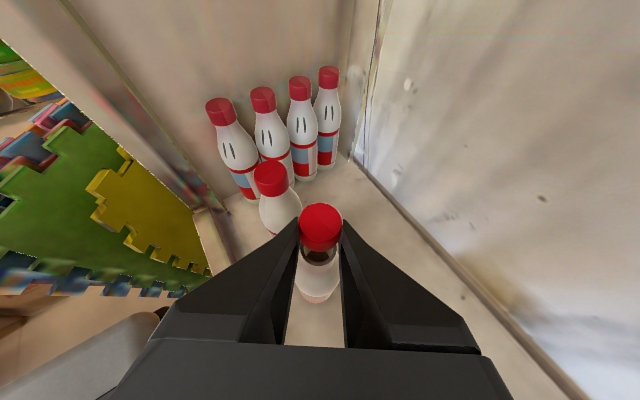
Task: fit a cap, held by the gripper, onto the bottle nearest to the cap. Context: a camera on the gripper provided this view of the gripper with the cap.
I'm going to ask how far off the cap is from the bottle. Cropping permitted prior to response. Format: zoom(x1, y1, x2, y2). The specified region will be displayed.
zoom(260, 160, 380, 280)
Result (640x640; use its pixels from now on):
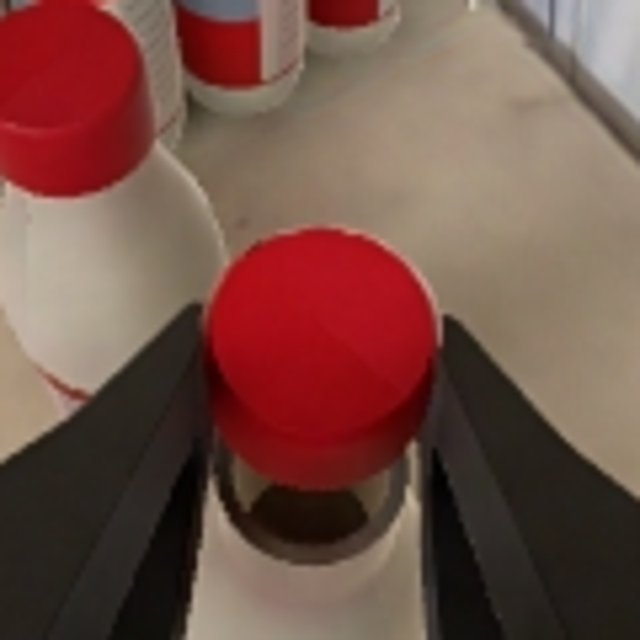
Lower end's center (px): [318, 378]
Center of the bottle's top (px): [311, 465]
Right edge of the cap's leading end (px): [431, 386]
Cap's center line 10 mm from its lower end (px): [321, 342]
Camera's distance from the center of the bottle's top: 11.5 cm
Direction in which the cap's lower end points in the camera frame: [-0.03, 0.51, 0.86]
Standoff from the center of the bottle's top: 2 mm
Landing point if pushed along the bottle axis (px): [318, 384]
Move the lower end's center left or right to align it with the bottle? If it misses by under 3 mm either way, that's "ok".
ok
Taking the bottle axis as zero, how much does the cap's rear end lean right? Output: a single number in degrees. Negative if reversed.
0
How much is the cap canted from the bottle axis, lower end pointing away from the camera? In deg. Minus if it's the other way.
1
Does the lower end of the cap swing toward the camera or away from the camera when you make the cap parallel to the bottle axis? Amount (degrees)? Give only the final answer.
Toward, 1°
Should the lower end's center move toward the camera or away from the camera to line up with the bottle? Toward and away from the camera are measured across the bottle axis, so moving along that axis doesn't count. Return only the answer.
Toward
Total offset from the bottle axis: 9 mm
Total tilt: 1°
